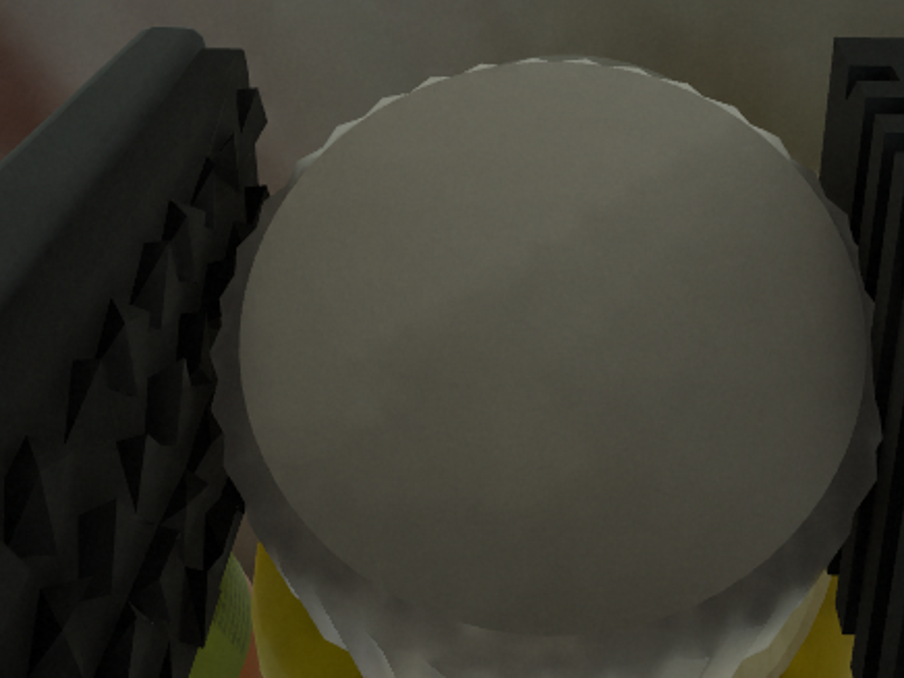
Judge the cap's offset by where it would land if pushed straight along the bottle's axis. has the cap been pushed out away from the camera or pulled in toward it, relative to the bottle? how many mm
pulled in toward the camera, 15.5 mm
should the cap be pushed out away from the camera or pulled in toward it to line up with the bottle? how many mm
pushed out away from the camera, 15.5 mm
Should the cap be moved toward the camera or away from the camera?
away from the camera
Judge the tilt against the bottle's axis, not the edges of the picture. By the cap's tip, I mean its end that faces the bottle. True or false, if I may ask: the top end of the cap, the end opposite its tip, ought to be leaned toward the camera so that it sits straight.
False
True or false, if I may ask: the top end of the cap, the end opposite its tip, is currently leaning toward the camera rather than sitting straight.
True
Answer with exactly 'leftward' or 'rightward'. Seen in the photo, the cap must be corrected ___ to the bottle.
rightward
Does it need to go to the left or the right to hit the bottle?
right
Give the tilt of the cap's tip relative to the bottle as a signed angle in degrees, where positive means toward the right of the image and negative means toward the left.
-3°
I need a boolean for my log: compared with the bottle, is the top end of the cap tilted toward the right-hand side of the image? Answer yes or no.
yes
